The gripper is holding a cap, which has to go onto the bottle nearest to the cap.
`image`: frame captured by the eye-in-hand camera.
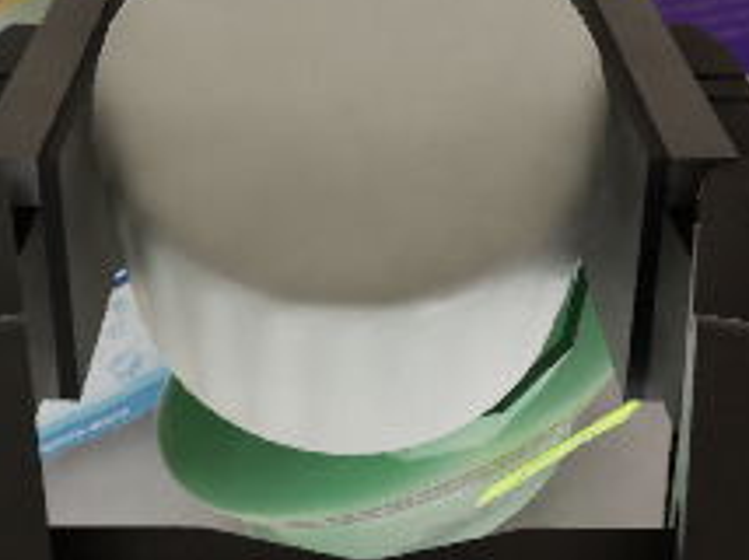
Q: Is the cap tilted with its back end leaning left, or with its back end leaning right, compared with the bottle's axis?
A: Right

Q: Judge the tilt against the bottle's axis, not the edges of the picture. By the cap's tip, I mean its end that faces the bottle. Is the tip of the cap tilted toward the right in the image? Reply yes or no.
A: no

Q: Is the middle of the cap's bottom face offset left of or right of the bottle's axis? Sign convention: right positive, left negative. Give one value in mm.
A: -7.5

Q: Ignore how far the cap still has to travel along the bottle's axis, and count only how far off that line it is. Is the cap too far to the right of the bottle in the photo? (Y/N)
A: N

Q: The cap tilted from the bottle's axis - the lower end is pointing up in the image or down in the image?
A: Down

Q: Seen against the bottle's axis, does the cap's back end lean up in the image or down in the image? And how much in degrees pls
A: 9° up

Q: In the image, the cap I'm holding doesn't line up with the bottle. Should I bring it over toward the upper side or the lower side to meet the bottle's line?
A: upper

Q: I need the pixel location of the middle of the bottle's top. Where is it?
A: [418, 249]

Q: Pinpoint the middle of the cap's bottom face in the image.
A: [347, 245]

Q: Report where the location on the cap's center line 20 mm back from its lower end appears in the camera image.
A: [350, 152]

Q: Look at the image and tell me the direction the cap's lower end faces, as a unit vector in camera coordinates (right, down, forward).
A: [0.00, 0.59, 0.81]

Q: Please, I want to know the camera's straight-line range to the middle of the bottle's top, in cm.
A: 14.6 cm

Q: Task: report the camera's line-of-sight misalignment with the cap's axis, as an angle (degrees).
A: 23

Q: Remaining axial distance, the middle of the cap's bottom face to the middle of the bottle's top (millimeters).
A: Unclear when looking along the axis: roughly 0 to 14 mm. A look from the side would settle it.

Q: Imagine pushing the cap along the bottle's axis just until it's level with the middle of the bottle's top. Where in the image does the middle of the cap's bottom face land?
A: [349, 268]
